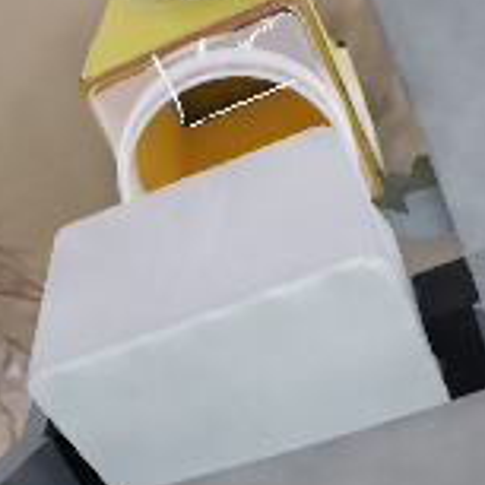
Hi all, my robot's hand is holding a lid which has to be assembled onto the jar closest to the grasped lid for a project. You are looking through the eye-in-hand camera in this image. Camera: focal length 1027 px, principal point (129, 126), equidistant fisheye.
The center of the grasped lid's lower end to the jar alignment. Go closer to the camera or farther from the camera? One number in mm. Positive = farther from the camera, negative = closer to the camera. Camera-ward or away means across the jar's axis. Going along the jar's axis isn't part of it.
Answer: -4.6

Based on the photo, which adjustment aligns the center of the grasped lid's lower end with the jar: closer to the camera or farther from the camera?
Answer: Closer

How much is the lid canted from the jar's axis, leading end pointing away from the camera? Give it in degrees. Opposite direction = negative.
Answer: -15

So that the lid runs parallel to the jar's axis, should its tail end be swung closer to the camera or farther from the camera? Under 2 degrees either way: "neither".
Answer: Closer

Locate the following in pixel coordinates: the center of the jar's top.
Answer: (238, 183)

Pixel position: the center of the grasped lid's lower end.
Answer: (246, 282)

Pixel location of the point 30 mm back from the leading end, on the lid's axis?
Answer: (263, 413)

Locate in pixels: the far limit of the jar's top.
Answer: (248, 287)

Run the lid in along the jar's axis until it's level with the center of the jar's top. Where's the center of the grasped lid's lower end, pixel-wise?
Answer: (239, 204)

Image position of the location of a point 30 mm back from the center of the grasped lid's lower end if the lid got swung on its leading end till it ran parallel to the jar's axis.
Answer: (255, 375)
